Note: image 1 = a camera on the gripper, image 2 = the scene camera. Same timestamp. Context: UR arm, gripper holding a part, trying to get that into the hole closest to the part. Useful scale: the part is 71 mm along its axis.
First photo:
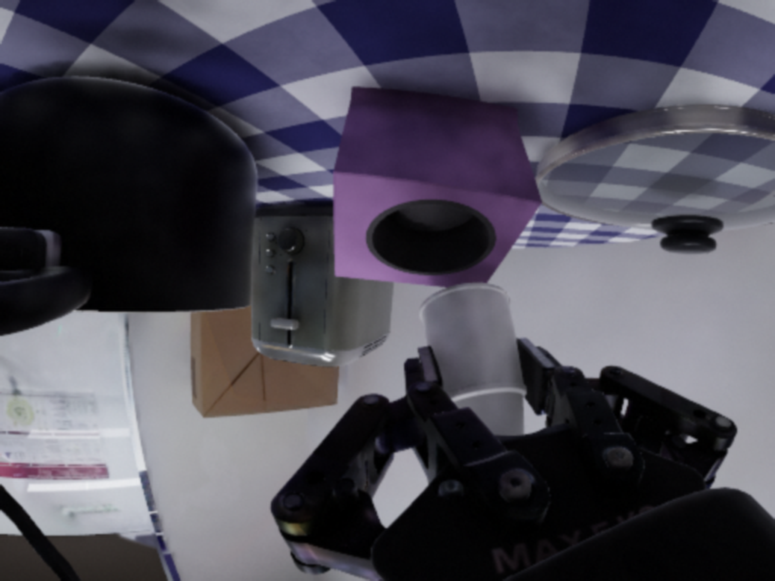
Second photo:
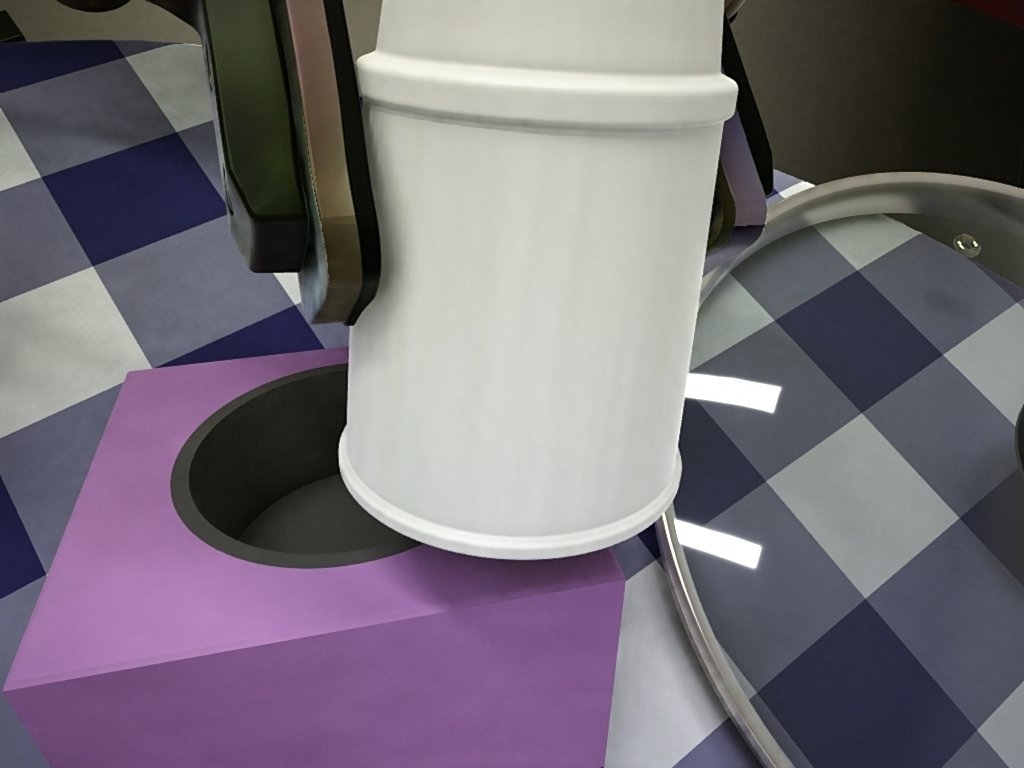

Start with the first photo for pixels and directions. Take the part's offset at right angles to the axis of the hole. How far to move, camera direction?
33.3 mm toward the camera.
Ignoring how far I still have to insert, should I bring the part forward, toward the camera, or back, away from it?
I should bring it forward.
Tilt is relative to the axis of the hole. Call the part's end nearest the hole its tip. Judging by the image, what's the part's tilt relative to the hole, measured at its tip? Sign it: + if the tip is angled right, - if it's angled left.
-6.6°
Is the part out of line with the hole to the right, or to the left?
right
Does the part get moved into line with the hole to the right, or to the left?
left
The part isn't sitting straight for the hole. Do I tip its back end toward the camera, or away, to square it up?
Away
